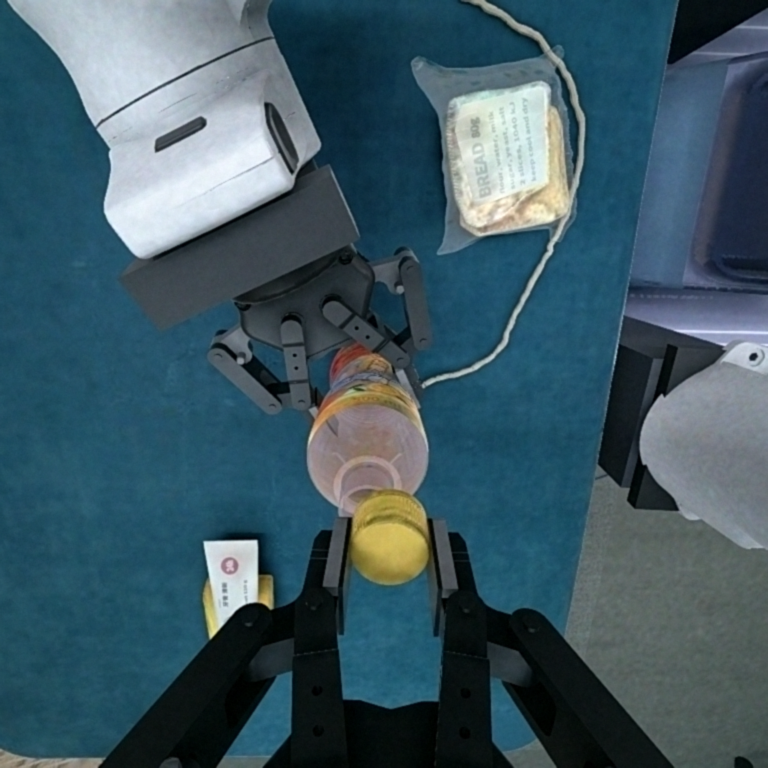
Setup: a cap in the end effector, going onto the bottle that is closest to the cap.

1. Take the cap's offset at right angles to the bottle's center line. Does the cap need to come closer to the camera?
No.
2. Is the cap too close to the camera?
Yes.
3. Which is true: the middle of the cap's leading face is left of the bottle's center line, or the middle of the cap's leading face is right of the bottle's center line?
right
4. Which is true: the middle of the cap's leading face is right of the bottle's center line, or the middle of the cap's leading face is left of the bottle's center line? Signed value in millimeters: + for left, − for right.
-9.4
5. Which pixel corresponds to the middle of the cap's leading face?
(389, 521)
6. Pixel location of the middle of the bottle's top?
(367, 510)
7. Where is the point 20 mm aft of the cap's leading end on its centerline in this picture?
(390, 553)
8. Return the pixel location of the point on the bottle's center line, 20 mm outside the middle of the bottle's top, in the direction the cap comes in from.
(366, 539)
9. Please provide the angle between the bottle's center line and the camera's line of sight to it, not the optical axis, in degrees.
33°
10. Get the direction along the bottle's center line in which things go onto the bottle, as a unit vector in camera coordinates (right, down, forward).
[-0.02, -0.30, 0.95]
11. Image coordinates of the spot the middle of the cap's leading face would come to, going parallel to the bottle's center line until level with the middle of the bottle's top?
(388, 506)
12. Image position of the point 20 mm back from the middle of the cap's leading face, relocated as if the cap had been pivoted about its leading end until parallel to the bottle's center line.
(391, 553)
